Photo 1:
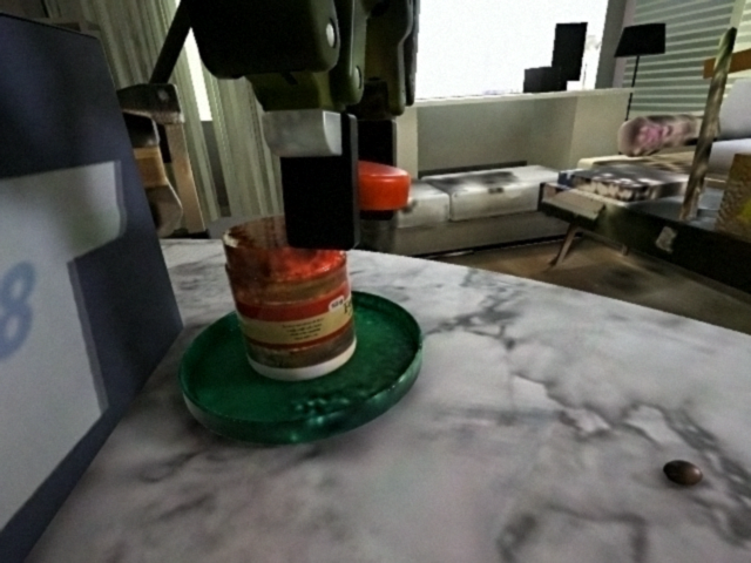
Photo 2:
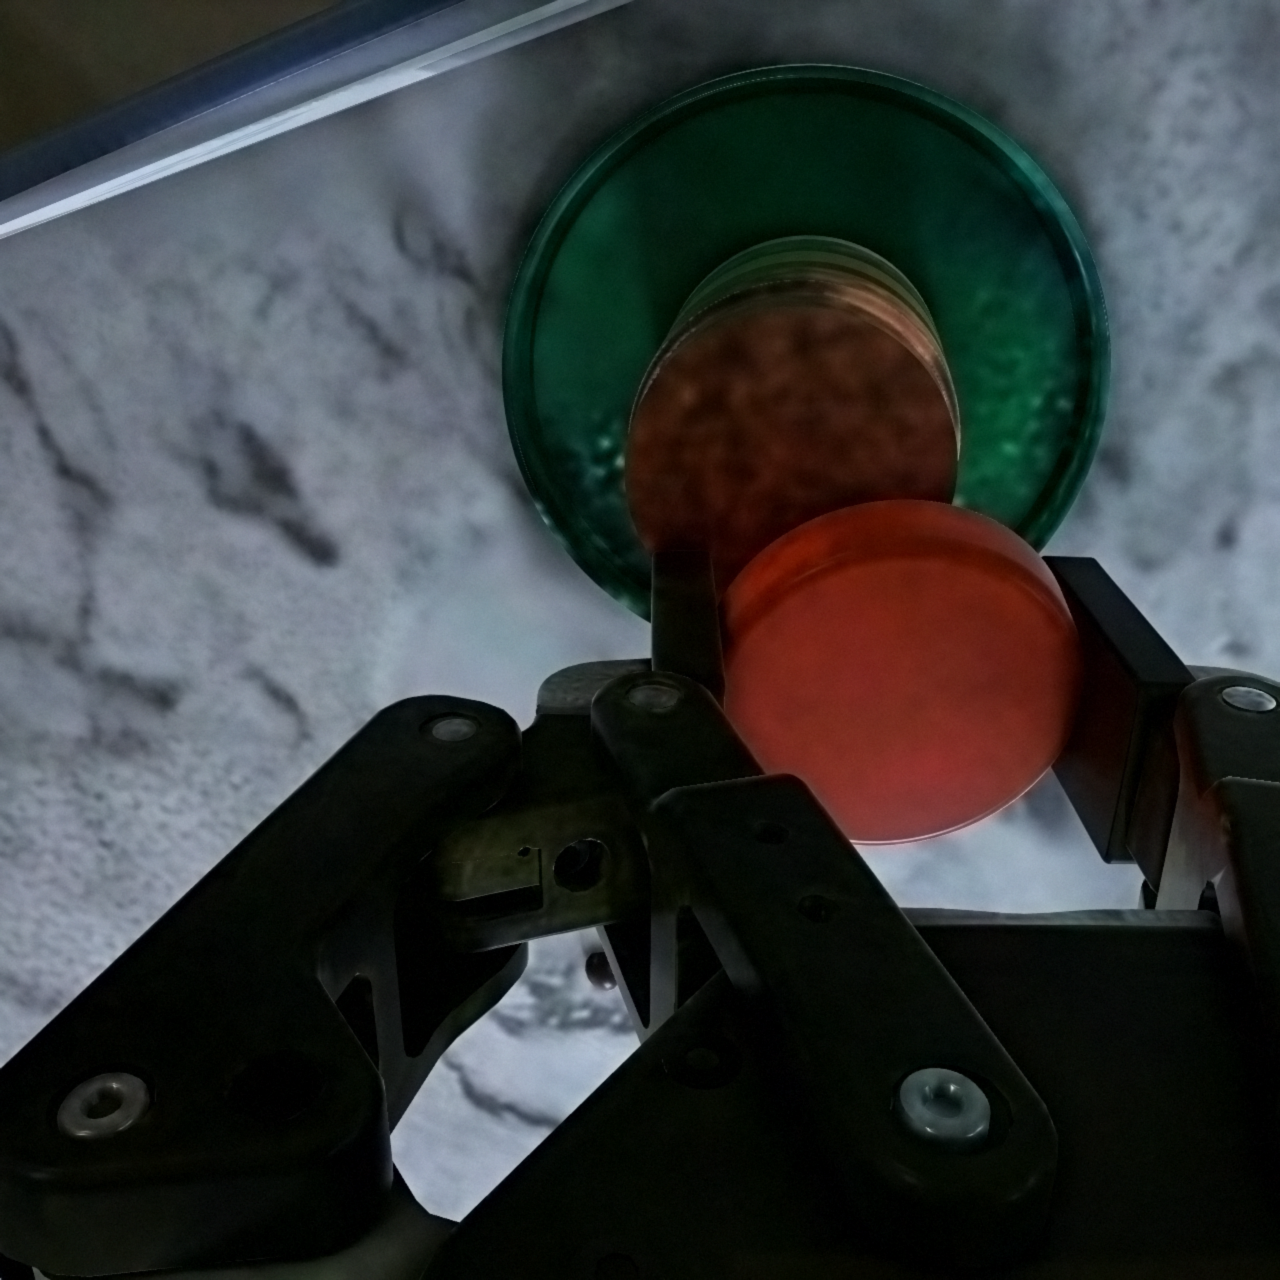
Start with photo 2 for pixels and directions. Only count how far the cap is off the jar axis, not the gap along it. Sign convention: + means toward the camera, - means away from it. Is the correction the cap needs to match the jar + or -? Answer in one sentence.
The correction is +.
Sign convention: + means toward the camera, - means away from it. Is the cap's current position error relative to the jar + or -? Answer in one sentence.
The error is -.
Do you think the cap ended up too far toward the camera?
No
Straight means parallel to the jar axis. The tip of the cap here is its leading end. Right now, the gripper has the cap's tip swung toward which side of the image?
Left
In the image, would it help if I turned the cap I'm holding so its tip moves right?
Yes
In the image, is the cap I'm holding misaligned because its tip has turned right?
No
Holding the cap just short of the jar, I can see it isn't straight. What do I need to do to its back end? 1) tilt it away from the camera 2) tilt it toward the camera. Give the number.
2
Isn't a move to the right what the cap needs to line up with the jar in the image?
No
